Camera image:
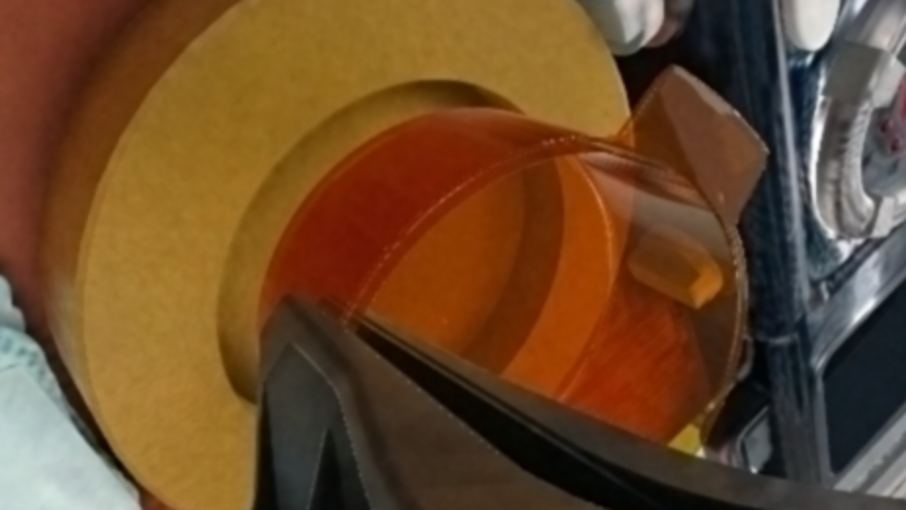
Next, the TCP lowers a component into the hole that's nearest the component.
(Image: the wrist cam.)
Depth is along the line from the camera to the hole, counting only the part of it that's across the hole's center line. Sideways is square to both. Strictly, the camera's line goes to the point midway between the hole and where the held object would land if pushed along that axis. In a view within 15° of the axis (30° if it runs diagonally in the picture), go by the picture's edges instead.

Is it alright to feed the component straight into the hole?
Not yet. Swing the component's back end 9 deg farther from the camera, pivoting on its leading end. Then slide it straight in.
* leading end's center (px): (454, 312)
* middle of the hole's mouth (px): (412, 285)
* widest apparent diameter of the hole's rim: 408 px
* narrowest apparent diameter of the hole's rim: 306 px
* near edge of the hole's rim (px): (267, 175)
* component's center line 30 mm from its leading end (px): (534, 376)
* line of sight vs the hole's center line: 43 deg
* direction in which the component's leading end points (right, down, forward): [-0.50, -0.41, 0.77]
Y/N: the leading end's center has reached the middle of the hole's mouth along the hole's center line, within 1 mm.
no
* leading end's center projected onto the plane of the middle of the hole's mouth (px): (414, 282)
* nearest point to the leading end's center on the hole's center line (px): (452, 315)
